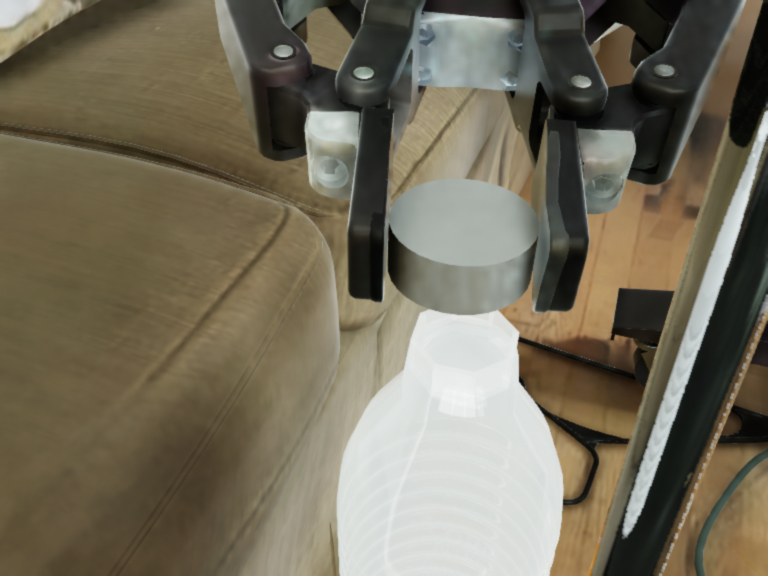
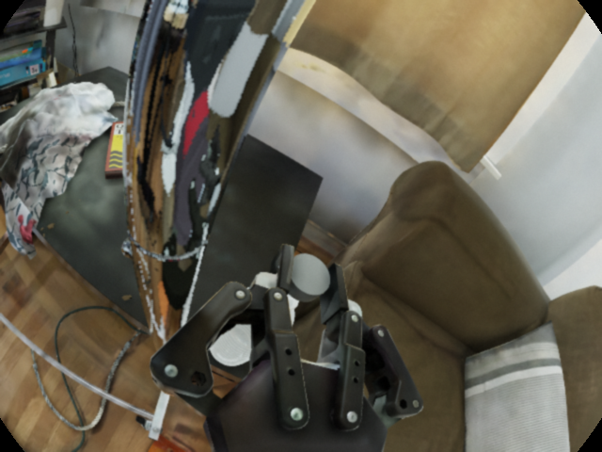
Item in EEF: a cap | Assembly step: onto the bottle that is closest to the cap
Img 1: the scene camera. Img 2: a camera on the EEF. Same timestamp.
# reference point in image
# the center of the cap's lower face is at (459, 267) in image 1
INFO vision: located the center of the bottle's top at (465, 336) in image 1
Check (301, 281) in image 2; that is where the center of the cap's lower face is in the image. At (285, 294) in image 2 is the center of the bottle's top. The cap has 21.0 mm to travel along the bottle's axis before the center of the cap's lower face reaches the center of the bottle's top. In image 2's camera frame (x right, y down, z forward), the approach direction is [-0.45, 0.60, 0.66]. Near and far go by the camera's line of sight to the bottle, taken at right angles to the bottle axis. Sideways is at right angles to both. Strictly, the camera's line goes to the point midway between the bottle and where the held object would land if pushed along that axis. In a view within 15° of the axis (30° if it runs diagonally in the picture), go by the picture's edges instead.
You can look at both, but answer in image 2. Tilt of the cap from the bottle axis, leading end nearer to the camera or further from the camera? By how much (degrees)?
further, 1°
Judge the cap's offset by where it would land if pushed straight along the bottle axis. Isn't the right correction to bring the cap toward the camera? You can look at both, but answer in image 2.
Yes
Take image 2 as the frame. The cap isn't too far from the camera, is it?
Yes, it is.
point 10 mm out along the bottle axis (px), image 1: (468, 303)
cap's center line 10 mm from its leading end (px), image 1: (463, 227)
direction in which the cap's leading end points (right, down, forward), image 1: [-0.02, 0.76, 0.64]
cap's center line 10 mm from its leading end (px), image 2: (308, 274)
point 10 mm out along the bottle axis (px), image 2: (291, 288)
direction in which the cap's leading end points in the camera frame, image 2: [-0.44, 0.59, 0.68]
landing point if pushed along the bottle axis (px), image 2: (288, 293)
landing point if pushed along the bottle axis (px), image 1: (452, 339)
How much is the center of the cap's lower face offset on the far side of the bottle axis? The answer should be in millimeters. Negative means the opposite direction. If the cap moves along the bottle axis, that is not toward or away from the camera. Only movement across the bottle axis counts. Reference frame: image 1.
-1.5
